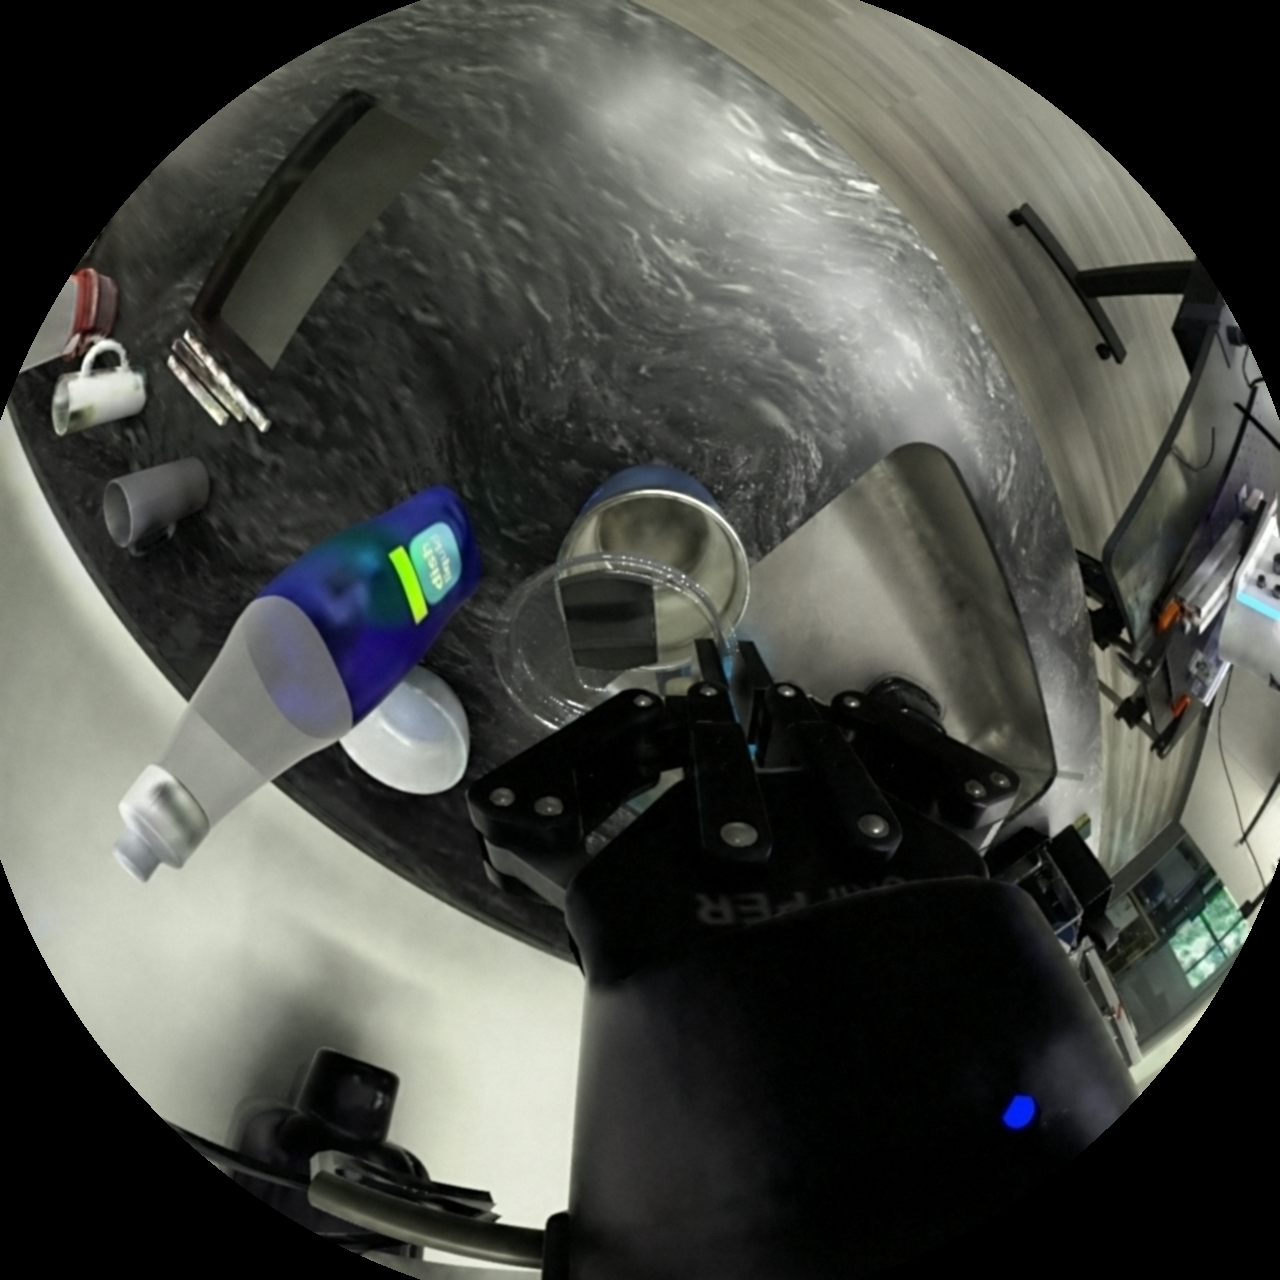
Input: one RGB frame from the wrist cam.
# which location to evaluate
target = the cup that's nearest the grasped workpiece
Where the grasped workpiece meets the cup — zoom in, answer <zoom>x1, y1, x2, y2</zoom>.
<zoom>440, 430, 810, 800</zoom>
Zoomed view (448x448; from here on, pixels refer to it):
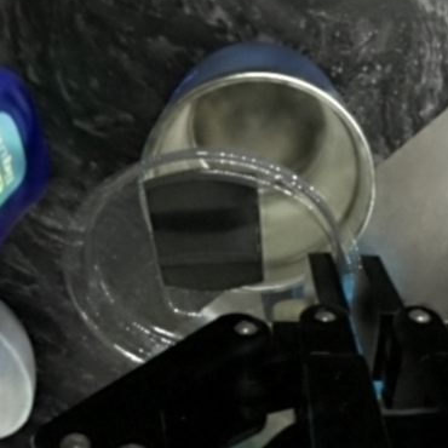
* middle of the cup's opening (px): [257, 191]
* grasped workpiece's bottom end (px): [213, 256]
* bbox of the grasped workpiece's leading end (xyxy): [90, 144, 339, 342]
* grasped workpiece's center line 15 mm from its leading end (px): [210, 288]
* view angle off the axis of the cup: 22°
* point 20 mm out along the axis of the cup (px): [258, 213]
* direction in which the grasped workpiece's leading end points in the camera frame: [0.03, -0.62, 0.79]
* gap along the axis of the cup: 36.4 mm
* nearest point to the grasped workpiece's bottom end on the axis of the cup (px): [259, 234]
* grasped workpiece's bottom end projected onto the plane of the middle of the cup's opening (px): [219, 210]

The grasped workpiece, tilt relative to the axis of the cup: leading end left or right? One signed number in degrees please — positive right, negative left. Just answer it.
0

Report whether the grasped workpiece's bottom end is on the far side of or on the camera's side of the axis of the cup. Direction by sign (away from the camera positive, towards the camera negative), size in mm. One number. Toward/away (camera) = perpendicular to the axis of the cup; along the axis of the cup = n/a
8.6

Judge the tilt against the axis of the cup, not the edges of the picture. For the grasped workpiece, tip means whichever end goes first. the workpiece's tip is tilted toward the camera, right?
yes

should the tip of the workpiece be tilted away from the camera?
yes
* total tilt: 10°
